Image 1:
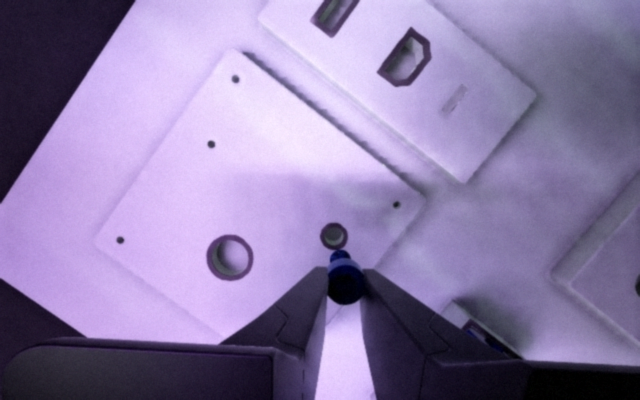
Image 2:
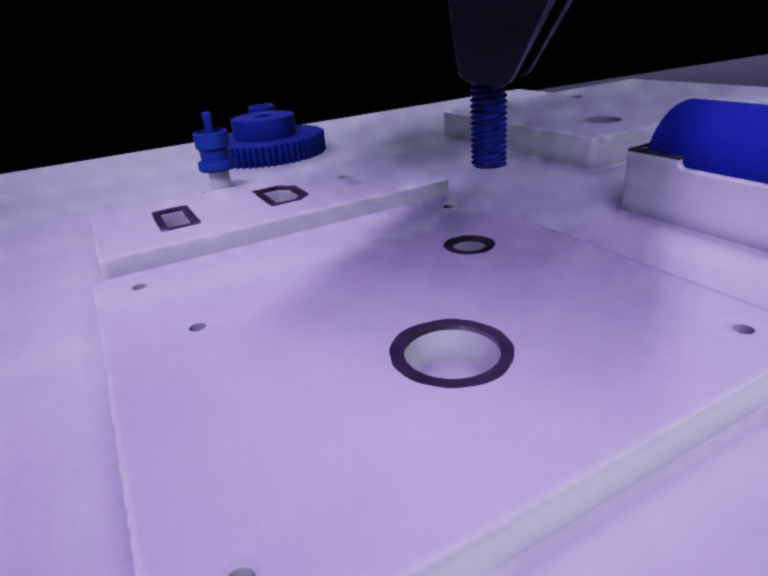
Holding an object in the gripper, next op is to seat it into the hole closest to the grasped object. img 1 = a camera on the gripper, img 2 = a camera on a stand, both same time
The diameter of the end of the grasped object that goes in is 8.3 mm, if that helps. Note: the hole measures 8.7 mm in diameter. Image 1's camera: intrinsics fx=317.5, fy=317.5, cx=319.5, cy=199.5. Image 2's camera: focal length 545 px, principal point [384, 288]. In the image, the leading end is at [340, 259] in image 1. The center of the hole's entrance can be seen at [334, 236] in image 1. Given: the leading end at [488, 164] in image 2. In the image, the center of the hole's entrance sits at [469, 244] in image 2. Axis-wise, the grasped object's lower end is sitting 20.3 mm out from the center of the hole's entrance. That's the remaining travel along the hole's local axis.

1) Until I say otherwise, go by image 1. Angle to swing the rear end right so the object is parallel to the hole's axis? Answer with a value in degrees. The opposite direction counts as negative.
0
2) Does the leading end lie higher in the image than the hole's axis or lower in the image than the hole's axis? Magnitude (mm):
lower, 4.5 mm
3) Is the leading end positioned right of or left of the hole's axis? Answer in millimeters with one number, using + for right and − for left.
1.6
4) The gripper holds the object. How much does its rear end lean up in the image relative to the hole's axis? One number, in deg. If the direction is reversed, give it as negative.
1
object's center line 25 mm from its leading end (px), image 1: [344, 281]
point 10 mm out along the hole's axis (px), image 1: [335, 241]
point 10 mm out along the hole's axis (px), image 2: [468, 206]
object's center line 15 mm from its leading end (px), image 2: [488, 98]
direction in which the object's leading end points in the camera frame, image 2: [0.09, 0.89, 0.45]
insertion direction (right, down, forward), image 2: [0.08, 0.89, 0.44]
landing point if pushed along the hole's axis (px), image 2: [488, 243]
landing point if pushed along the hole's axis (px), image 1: [337, 246]
